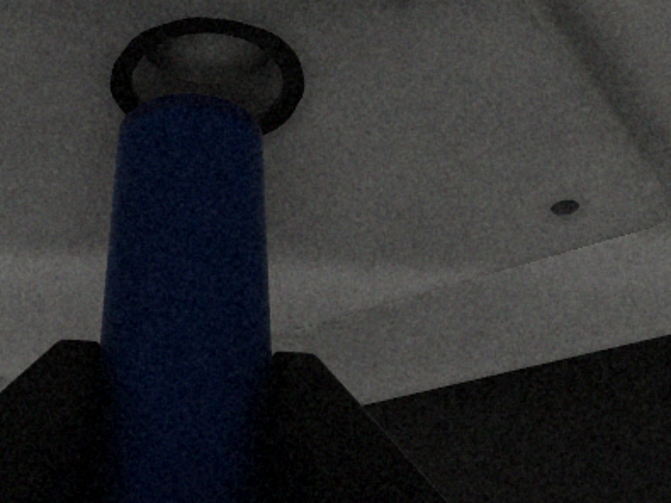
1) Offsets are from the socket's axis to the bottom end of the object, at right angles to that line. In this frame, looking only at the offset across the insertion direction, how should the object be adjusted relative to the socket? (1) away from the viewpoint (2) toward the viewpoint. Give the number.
2
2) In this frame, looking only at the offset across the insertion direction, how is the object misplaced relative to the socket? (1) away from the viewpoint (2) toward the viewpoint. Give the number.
1
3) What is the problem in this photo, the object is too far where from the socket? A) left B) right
A
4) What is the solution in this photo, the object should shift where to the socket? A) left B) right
B
